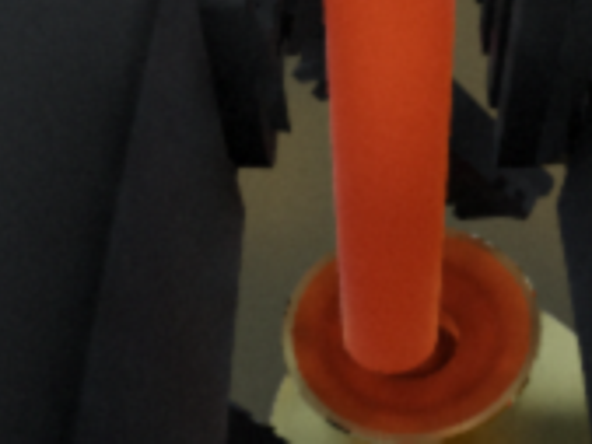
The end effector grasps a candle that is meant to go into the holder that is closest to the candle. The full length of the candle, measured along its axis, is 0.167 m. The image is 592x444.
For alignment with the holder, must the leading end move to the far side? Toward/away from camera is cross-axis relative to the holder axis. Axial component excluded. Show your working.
Leading end at (390, 339), holder at (410, 328)
Gap along the axis ≈ 6.4 mm
Pushed straight in, it lands at (395, 353)
Its miss has a component of 19.8 px to the near side
Scale that way ≈ 6.45 px/mm
Offset = 19.8 / 6.45 = 3.1 mm
Answer: yes
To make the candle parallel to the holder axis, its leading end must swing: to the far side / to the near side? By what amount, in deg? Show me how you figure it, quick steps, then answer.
Leading end at (390, 339)
50 mm back along its center line: (389, 79)
If it were straight, that would be at (328, 163)
The difference has a component of 73.6 px to the far side
At about 9.06 px/mm, that's 73.6 / 9.06 = 8.1 mm
Its top leans asin(8.1 / 50) = 9° that way, so its leading end points to the near side
Answer: far side, 9 degrees
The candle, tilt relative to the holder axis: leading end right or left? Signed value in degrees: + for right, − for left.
-9
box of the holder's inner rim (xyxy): [296, 234, 525, 430]
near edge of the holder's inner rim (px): (444, 425)
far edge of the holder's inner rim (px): (380, 239)
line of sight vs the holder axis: 20 degrees
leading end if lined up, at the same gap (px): (405, 314)
